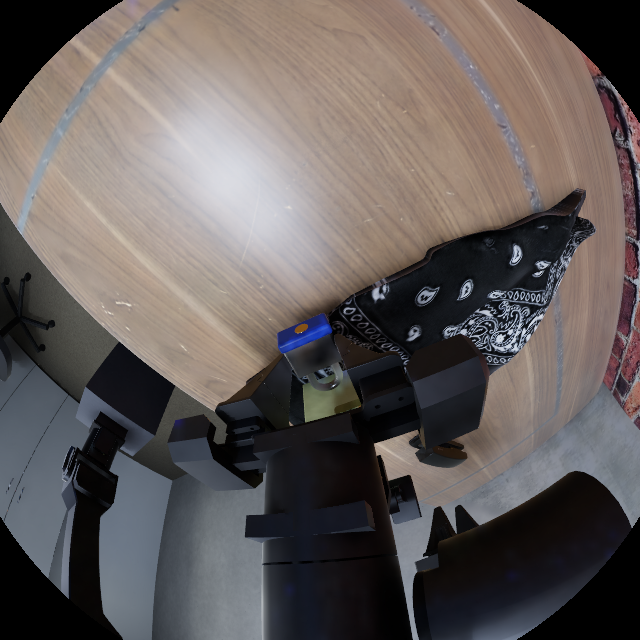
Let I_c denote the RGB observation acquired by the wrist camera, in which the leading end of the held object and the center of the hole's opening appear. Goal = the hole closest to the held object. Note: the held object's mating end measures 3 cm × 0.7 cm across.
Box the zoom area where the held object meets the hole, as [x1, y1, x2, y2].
[250, 280, 390, 420]
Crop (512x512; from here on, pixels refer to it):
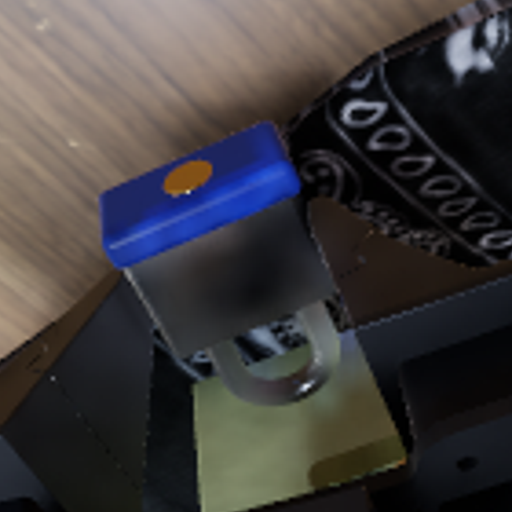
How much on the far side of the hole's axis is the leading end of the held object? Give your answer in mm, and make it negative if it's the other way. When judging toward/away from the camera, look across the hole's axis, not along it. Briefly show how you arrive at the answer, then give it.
Leading end at (299, 397), hole at (366, 458)
Gap along the axis ≈ 18.5 mm
Pushed straight in, it lands at (323, 440)
Its miss has a component of 36.1 px farther from the camera
Scale that way ≈ 2.89 px/mm
Offset = 36.1 / 2.89 = 12.5 mm
So: +12.5
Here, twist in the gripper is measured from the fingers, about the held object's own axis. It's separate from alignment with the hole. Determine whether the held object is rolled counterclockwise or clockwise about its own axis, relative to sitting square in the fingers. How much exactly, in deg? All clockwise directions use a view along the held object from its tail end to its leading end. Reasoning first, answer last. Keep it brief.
Across its leading end, its midline runs from (276, 406) to (323, 387)
Square in the fingers, that would run from (275, 404) to (324, 389)
So it's rolled about 8° counterclockwise
So: 8° counterclockwise
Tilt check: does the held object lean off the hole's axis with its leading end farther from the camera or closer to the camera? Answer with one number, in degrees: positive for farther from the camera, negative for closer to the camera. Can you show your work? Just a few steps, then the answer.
Leading end at (299, 397)
50 mm back along its center line: (224, 250)
If it were straight, that would be at (222, 253)
The difference has a component of 1.1 px farther from the camera
At about 2.64 px/mm, that's 1.1 / 2.64 = 0.4 mm
Its tail end leans asin(0.4 / 50) = 0° that way
So: 0
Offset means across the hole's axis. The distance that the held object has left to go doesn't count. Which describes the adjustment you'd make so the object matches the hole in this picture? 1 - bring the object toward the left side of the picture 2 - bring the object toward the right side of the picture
2
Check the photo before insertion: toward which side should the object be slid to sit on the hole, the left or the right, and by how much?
The right, 7.7 mm
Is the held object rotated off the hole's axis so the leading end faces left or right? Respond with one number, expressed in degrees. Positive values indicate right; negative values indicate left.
-1
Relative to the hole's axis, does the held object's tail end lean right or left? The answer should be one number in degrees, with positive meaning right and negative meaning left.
+1
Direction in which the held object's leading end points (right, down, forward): [0.35, 0.79, 0.49]
